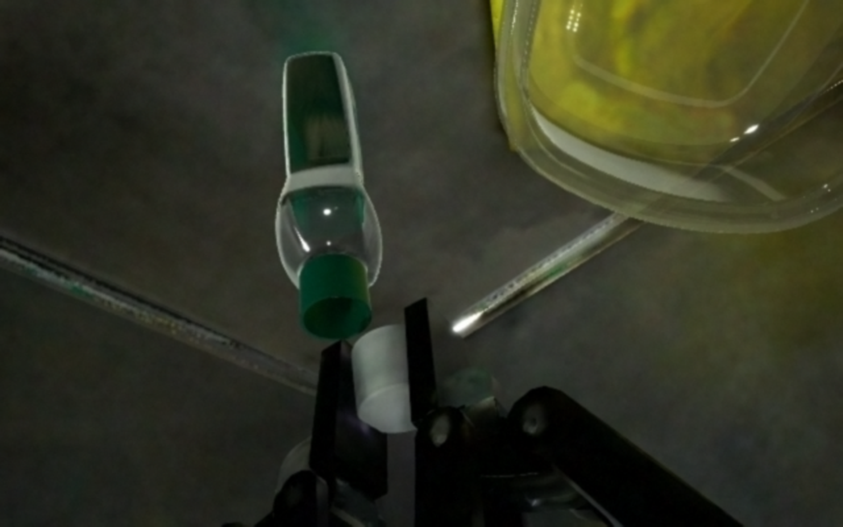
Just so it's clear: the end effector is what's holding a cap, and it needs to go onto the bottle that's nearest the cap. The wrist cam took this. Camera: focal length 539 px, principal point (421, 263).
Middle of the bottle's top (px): (336, 318)
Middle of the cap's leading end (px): (393, 350)
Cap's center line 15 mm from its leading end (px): (400, 398)
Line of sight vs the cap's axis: 53°
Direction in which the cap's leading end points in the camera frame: [-0.17, -0.69, 0.71]

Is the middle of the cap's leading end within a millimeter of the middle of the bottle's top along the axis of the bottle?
No
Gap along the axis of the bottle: 12 mm
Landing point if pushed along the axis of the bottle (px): (387, 317)
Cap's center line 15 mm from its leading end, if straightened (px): (400, 398)

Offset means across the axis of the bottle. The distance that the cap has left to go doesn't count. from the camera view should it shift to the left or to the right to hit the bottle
to the left

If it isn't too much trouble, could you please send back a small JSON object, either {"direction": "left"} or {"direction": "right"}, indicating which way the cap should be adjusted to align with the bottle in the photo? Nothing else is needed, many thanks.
{"direction": "left"}

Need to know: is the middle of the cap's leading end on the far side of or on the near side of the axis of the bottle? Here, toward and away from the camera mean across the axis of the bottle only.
Far side

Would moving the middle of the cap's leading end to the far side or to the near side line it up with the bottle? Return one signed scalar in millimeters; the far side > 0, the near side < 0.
-3

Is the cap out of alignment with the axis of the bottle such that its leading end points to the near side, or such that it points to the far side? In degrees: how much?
Far side, 1°
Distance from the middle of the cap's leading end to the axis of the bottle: 15 mm
